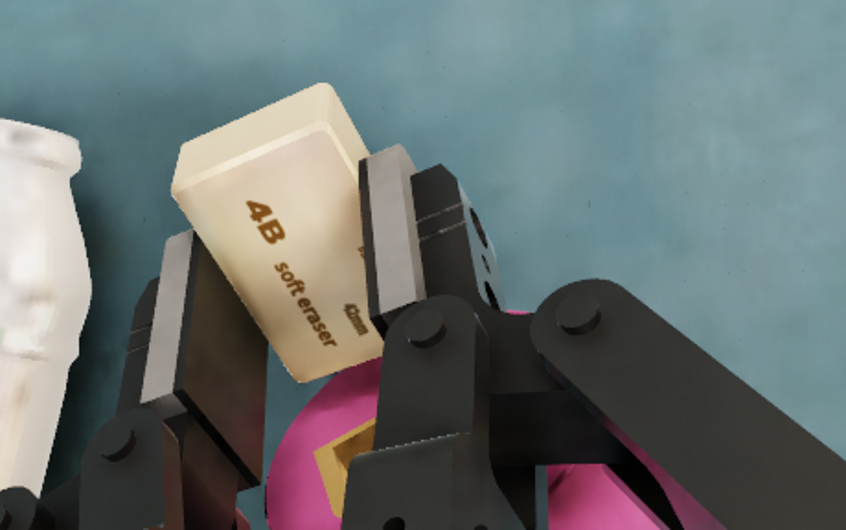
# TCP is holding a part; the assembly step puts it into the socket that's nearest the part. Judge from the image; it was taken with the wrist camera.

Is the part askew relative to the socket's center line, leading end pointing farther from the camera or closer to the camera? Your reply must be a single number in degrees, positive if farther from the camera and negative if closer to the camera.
4.1
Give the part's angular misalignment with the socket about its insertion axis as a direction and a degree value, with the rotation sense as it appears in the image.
clockwise 16.1 deg
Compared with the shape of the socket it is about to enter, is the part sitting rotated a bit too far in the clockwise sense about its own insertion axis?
Yes
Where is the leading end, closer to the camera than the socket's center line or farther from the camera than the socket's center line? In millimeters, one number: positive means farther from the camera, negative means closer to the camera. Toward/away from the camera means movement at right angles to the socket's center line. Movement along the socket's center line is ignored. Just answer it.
20
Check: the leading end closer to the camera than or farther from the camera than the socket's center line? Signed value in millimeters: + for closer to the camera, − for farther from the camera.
-20
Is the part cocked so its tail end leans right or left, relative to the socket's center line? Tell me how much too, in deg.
Left, 1.8°
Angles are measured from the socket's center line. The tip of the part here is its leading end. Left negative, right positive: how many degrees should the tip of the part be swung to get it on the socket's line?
-1.8°
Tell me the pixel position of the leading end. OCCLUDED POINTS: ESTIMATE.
(372, 338)
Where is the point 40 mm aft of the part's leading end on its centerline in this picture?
(256, 154)
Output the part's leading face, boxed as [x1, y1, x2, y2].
[300, 287, 448, 391]
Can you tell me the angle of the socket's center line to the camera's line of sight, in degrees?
54.0°
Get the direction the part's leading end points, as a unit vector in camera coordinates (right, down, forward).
[0.45, 0.76, 0.46]
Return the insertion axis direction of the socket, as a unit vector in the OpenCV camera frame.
[0.45, 0.81, 0.39]
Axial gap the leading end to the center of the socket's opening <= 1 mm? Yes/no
No
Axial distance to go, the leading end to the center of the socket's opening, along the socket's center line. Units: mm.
6 mm
